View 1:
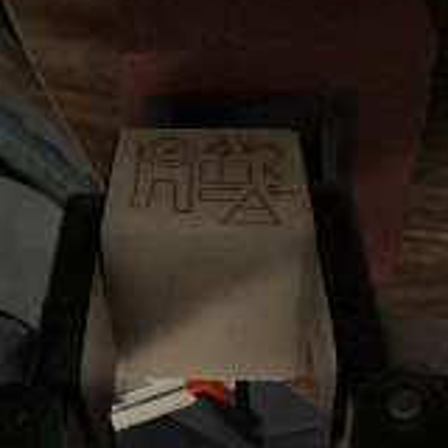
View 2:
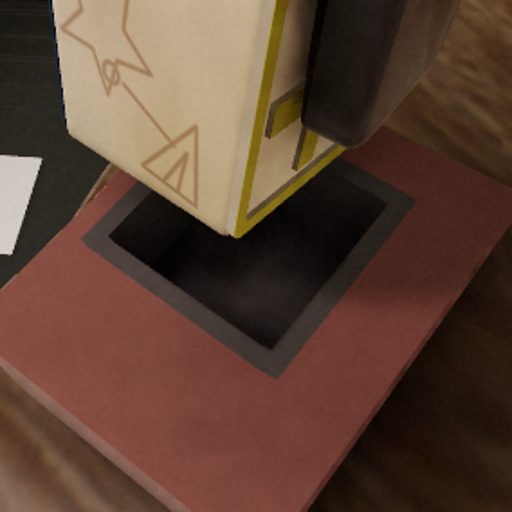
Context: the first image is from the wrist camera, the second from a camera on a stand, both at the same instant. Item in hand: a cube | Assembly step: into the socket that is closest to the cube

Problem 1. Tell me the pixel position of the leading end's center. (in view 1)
(208, 200)

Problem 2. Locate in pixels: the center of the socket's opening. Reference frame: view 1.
(252, 167)

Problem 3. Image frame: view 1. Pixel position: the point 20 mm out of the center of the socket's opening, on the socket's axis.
(257, 250)

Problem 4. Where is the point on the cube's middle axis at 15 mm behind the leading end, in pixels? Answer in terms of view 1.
(208, 250)

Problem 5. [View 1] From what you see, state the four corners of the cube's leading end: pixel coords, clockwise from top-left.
(116, 126), (297, 122), (291, 265), (128, 268)

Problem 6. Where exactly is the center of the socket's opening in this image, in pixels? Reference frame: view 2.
(246, 220)

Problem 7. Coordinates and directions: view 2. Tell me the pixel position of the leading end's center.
(210, 140)

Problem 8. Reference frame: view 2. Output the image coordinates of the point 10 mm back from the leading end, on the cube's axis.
(220, 72)

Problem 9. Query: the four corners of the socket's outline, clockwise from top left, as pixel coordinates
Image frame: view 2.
(226, 114), (391, 200), (270, 351), (103, 240)

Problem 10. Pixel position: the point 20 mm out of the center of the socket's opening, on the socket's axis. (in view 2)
(249, 119)

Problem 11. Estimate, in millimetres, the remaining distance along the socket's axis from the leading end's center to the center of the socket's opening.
10.0 mm

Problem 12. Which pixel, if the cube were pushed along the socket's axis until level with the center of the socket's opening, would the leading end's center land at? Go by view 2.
(213, 186)

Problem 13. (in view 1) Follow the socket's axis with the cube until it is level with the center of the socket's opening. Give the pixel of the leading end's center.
(207, 160)

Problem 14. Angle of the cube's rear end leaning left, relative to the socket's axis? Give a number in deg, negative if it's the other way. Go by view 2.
-9

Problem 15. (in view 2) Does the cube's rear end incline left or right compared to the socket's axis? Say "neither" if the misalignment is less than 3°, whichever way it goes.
right

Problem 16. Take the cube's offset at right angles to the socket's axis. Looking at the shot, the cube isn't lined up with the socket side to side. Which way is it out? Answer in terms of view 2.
Left

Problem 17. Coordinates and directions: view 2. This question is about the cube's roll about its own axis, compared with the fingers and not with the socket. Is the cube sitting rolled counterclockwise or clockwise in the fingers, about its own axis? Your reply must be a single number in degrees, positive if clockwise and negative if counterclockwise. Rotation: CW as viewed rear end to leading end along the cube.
+2

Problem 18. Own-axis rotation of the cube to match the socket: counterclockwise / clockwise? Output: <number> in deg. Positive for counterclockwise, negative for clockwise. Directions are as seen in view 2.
+1

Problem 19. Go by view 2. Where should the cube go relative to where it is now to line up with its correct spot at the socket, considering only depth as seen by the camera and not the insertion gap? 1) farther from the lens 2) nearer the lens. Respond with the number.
2

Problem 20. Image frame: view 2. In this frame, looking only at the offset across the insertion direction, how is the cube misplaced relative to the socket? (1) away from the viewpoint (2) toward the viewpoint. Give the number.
1

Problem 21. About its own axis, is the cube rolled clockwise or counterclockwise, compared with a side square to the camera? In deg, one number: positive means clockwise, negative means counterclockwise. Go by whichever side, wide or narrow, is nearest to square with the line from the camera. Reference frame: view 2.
+34

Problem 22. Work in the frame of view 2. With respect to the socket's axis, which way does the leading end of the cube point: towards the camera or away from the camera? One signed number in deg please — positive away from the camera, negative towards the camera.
-12

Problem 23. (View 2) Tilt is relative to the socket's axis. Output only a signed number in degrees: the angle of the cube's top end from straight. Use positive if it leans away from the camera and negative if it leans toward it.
12
